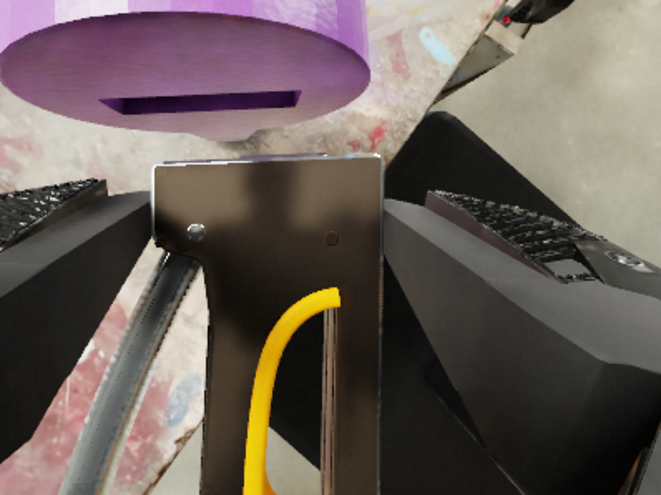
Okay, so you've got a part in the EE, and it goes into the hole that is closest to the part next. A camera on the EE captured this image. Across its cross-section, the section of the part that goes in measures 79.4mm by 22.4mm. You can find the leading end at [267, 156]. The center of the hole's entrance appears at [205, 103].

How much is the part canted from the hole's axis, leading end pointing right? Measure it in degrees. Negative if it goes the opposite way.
1
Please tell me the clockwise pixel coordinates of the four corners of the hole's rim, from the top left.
[94, 99], [302, 89], [295, 107], [123, 115]
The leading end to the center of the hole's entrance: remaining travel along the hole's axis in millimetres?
27 mm
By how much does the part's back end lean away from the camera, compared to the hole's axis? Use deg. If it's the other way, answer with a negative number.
-1
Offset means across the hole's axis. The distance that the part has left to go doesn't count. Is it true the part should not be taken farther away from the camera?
No
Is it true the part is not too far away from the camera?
Yes
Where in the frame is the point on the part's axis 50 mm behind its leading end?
[273, 295]
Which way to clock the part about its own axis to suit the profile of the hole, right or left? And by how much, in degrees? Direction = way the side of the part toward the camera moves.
Right, 1°
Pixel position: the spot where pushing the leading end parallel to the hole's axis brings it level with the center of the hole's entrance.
[263, 83]
